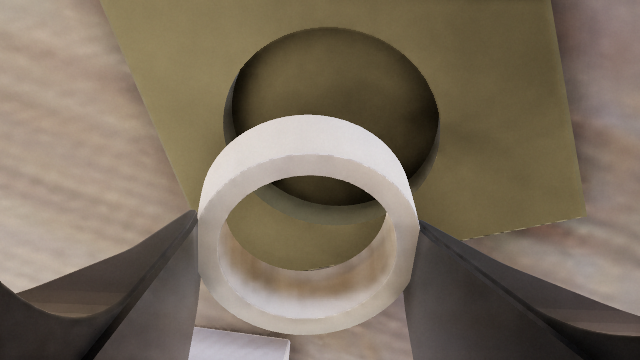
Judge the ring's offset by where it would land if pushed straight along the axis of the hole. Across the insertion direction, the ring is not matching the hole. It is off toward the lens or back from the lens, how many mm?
Back from the lens, 9.4 mm.
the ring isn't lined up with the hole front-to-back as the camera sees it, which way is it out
back, away from the camera
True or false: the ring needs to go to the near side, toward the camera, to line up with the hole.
True
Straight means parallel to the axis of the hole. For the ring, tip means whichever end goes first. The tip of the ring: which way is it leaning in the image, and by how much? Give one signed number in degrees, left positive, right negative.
9°
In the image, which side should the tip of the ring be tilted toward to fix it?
Right
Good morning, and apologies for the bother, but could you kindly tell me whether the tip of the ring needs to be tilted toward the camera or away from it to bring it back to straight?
Away
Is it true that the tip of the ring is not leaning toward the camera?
No
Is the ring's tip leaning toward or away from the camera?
It's leaning toward the camera.
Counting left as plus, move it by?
-1.3 mm
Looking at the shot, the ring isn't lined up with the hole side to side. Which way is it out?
Left
